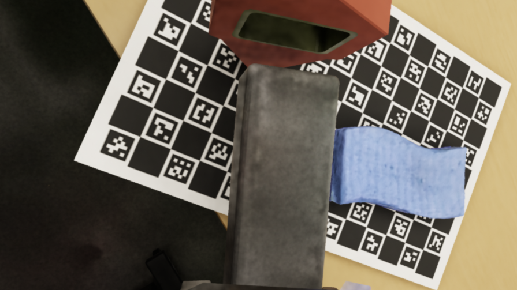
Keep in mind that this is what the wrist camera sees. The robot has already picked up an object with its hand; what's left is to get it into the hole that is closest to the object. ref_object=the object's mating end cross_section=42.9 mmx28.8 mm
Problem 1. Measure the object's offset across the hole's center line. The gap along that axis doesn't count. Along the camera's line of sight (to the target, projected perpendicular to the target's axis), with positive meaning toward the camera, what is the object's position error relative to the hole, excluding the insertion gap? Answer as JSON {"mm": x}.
{"mm": -5.3}
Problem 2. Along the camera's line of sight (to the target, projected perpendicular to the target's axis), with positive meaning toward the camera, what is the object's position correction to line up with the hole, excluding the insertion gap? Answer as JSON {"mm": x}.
{"mm": 5.3}
